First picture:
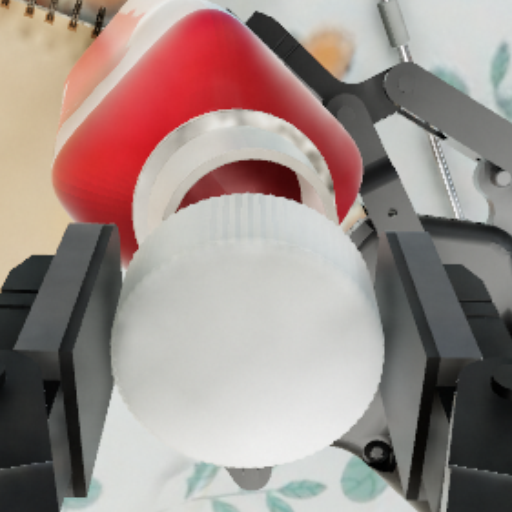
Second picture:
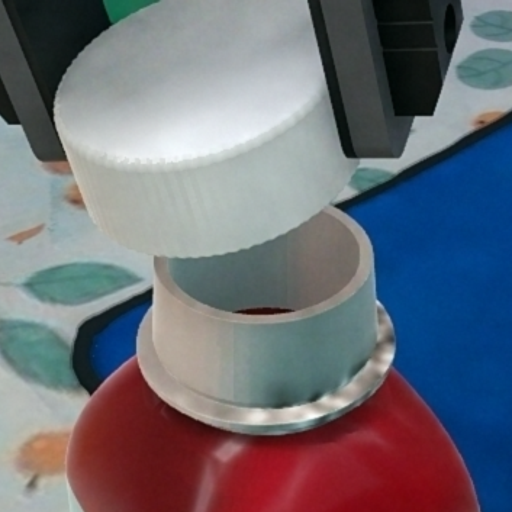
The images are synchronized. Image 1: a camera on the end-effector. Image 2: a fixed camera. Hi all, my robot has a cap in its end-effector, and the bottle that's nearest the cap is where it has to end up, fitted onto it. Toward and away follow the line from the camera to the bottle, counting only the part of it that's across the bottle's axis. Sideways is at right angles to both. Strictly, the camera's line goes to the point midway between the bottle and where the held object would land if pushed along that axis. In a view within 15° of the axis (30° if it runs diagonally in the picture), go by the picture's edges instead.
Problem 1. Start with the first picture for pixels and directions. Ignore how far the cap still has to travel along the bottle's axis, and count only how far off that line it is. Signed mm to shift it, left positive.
-6 mm

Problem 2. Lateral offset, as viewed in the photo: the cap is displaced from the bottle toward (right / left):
Left

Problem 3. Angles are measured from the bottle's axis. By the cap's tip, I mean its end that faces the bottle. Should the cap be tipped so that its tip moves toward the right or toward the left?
Its tip should move toward the left.

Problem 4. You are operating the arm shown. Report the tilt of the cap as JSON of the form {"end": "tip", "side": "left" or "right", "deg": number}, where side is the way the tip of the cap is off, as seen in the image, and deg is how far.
{"end": "tip", "side": "right", "deg": 13}

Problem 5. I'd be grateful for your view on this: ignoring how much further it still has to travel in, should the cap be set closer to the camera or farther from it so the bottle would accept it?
closer

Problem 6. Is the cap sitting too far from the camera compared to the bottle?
Yes

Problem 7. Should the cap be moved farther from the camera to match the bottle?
No

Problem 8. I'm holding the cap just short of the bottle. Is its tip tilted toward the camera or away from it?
Toward the camera.

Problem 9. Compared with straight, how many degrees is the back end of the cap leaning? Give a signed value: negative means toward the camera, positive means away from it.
+2°
